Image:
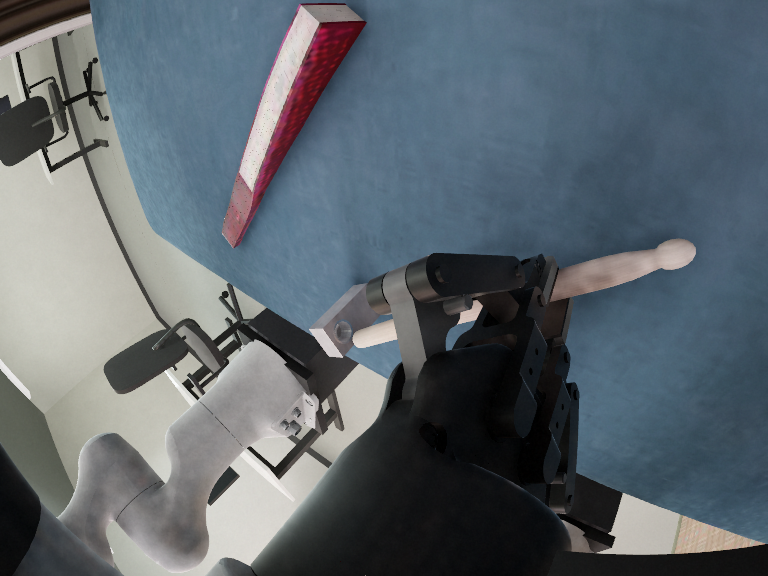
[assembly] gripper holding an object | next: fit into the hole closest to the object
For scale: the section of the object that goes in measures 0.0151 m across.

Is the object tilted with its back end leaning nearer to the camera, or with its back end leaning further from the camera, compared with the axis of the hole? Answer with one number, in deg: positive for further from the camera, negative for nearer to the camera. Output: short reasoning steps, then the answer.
Leading end at (358, 339)
50 mm back along its center line: (400, 329)
If it were straight, that would be at (403, 339)
The difference has a component of 2.1 px nearer to the camera
At about 0.99 px/mm, that's 2.1 / 0.99 = 2.1 mm
Its back end leans asin(2.1 / 50) = 2° that way, so its leading end points further from the camera
Answer: -2
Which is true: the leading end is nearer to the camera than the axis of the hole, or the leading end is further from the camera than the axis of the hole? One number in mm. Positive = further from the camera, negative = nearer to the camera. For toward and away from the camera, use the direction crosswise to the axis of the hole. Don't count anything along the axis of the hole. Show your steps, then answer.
Leading end at (358, 339), hole at (343, 331)
Gap along the axis ≈ 11.3 mm
Pushed straight in, it lands at (350, 339)
Its miss has a component of 6.9 px further from the camera
Scale that way ≈ 0.96 px/mm
Offset = 6.9 / 0.96 = 7.2 mm
Answer: +7.2
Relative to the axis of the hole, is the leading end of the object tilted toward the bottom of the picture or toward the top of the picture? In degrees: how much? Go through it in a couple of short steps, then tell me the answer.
Leading end at (358, 339)
50 mm back along its center line: (400, 329)
If it were straight, that would be at (403, 339)
The difference has a component of 10.4 px toward the top of the picture
At about 1.41 px/mm, that's 10.4 / 1.41 = 7.4 mm
Its back end leans asin(7.4 / 50) = 9° that way, so its leading end points toward the bottom of the picture
Answer: 9° down
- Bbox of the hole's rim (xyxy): [335, 321, 351, 341]
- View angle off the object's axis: 37°
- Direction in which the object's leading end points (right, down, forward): [-0.64, 0.25, 0.73]
